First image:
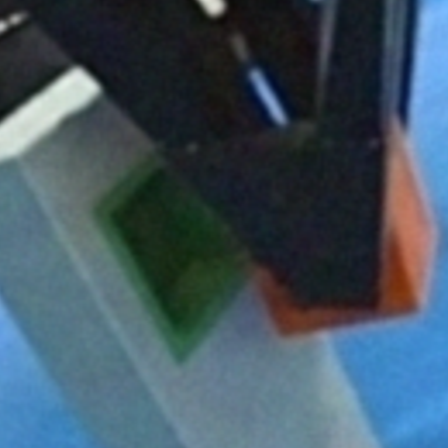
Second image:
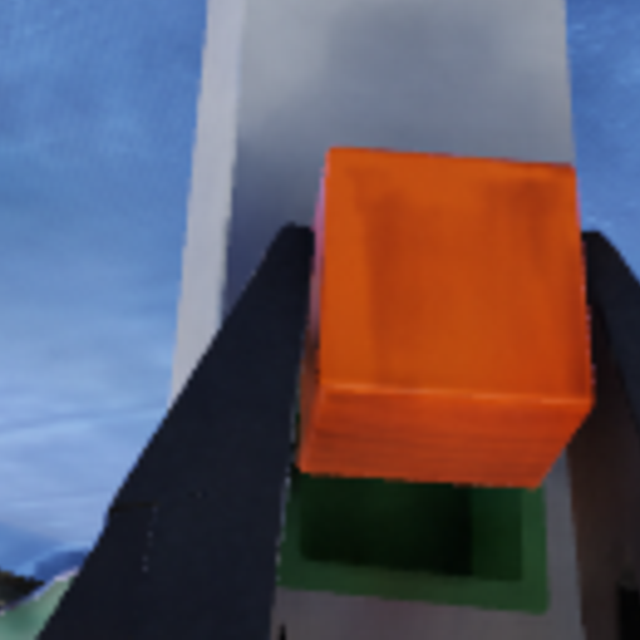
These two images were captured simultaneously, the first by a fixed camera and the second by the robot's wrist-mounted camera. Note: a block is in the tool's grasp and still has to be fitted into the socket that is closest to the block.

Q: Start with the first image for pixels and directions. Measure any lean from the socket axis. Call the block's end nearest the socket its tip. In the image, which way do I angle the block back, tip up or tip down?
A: Tip up
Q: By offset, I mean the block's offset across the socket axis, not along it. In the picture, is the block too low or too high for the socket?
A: It's too low in the picture.
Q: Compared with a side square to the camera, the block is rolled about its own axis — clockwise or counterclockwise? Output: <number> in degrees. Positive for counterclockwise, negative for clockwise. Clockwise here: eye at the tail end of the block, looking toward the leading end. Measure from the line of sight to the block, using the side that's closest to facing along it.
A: 26
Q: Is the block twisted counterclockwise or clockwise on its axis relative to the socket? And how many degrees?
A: 1° clockwise
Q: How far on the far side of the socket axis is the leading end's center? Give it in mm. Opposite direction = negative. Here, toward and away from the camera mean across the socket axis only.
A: 6.4
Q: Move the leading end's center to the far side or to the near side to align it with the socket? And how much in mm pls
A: 6.4 mm to the near side
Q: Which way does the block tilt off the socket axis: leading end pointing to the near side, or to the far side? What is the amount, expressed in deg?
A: 13° to the near side
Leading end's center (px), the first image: x=271, y=238
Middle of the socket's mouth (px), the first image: x=185, y=238
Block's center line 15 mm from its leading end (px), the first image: x=354, y=220
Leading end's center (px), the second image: x=418, y=364
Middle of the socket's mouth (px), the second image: x=413, y=449
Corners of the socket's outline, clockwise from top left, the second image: x=308, y=322, x=514, y=352, x=524, y=583, x=298, y=559
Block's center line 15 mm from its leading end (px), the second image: x=439, y=309
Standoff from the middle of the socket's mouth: 13.5 mm
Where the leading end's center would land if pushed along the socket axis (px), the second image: x=377, y=399
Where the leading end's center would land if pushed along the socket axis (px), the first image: x=210, y=247
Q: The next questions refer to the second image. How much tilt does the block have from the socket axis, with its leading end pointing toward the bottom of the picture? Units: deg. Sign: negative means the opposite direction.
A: 4
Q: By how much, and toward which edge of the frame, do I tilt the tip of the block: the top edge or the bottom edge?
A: 4° toward the top edge
